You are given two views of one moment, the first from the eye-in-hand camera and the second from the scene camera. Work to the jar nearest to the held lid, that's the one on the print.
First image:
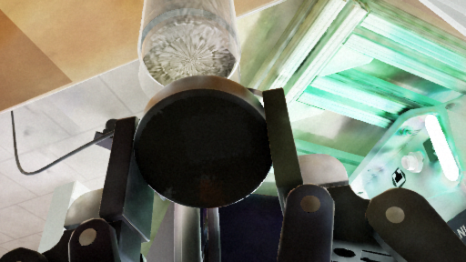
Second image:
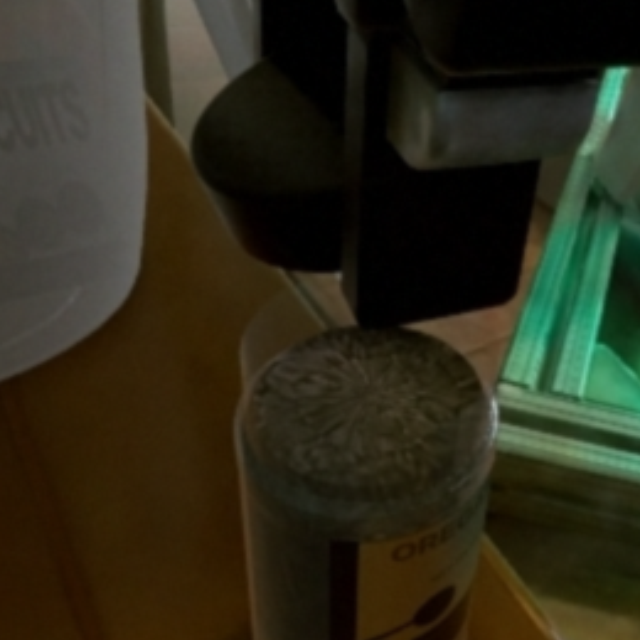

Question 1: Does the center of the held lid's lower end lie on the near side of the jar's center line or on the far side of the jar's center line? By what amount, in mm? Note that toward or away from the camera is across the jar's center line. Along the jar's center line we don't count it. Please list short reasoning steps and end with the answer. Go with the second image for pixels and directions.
The second image: leading end at (379, 164), jar at (372, 396)
The first image: leading end at (205, 136), jar at (190, 60)
Let g be the gap along the axis, d the offset away from the second image's camera, and s the offset to the right in the second image
s ≈ -0.2 mm
In the second image it looks 33.0 mm out along the axis: 0.71 g + 0.71 d = 33.0
In the first image it looks 4.9 mm across the axis (right is positive): 1.0 d - 0.05 s = 4.9
Solving: g = 41.6 mm, d = 4.9 mm
Answer: far side, 4.9 mm
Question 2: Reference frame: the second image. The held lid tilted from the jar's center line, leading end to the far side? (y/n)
yes
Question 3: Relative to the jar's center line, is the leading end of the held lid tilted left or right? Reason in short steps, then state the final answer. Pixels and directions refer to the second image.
Leading end at (379, 164)
10 mm back along its center line: (357, 107)
If it were straight, that would be at (382, 102)
The difference has a component of 24.4 px left
At about 7.46 px/mm, that's 24.4 / 7.46 = 3.3 mm
Its rear end leans asin(3.3 / 10) = 19° that way, so its leading end points right
Answer: right
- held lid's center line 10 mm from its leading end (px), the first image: (204, 151)
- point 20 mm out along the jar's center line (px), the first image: (190, 93)
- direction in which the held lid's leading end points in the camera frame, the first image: [-0.03, -0.49, 0.87]
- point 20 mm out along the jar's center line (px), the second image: (376, 302)
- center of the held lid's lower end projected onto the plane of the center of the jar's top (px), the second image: (372, 375)
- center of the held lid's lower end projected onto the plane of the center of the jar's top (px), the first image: (202, 60)
